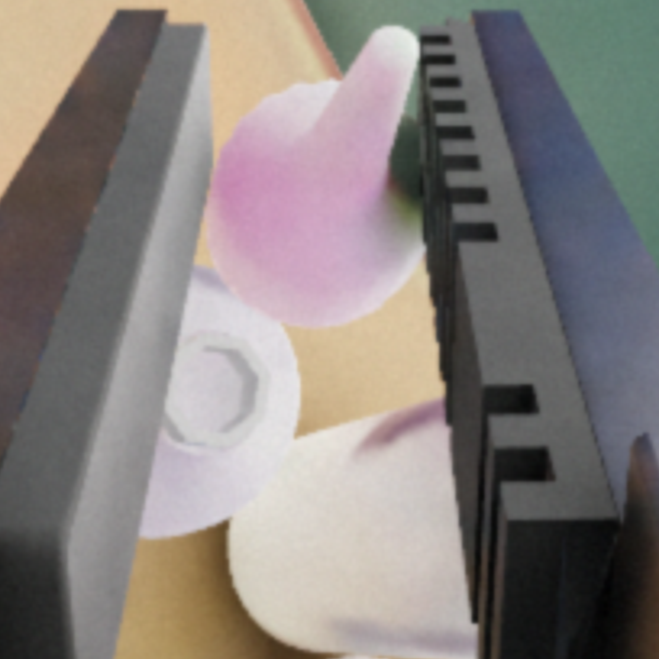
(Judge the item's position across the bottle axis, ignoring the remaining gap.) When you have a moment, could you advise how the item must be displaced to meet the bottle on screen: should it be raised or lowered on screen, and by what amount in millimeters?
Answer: Lowered, 10 mm
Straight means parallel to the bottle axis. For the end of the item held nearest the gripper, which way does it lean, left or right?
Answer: left
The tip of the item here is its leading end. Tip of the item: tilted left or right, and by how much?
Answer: Right by 12°
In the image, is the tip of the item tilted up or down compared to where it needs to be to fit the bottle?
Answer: down
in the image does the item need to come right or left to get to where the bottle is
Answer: right
